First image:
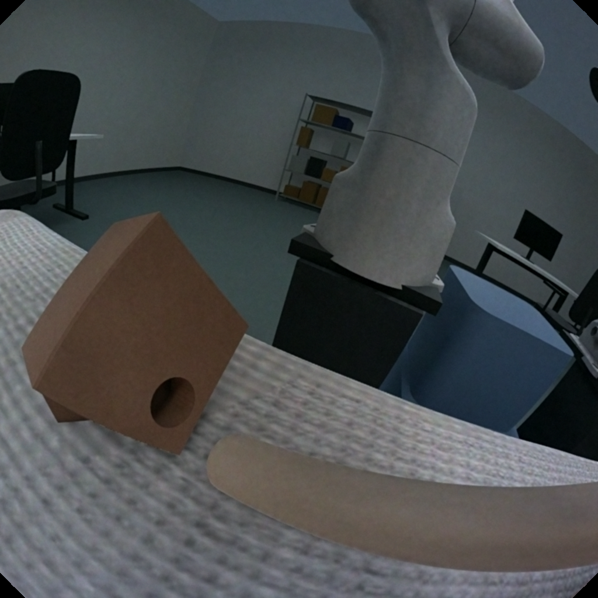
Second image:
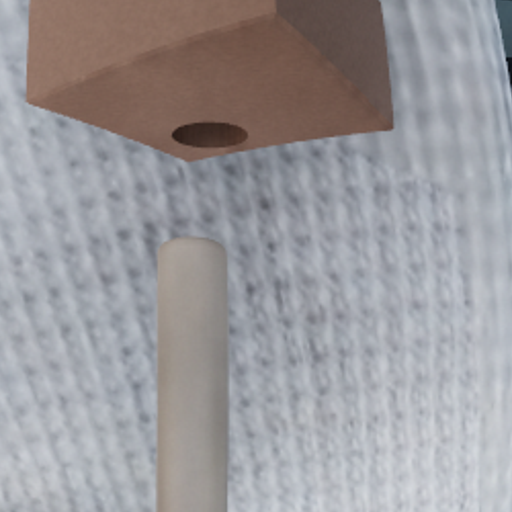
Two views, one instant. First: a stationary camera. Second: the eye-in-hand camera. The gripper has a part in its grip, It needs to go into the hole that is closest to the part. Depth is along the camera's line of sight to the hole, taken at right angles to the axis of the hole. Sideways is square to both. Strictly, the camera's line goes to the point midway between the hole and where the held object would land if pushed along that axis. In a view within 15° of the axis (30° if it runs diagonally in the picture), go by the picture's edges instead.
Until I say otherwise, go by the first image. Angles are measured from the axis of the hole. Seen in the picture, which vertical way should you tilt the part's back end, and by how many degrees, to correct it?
Down, 4°

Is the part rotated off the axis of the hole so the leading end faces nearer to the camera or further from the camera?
Further

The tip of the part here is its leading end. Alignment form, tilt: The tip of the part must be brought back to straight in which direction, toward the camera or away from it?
The tip must be brought back 8° toward the camera.

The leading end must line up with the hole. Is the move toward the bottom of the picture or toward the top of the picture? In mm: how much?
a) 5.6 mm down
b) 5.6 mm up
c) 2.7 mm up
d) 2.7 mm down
b

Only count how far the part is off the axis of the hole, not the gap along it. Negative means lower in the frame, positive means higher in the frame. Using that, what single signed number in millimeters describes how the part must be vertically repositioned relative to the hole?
+5.6 mm

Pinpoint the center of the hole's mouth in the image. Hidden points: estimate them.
(173, 403)

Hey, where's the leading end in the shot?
(226, 459)

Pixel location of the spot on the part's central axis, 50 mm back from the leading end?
(446, 525)

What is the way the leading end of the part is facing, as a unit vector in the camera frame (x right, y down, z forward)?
[-0.84, 0.02, 0.54]

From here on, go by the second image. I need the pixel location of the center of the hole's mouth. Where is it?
(210, 135)

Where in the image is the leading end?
(192, 244)

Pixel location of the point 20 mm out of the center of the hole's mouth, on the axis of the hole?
(211, 218)

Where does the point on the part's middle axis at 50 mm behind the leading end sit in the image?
(192, 466)

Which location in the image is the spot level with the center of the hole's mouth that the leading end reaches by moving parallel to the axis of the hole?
(190, 141)

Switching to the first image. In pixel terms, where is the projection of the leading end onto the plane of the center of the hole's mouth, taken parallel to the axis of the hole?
(166, 419)

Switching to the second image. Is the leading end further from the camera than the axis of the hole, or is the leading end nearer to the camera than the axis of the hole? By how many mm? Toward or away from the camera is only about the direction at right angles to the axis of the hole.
Further, 3.7 mm

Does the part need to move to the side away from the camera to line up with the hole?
No
